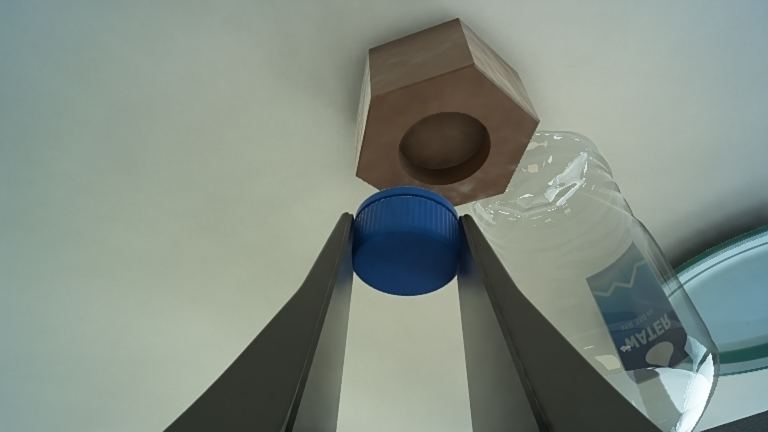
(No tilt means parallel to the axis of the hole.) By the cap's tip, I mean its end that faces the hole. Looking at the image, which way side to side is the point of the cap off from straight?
Right
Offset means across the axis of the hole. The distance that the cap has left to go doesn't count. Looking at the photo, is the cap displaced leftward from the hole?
Yes
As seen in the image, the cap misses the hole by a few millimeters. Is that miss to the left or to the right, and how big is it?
To the left, 15 mm
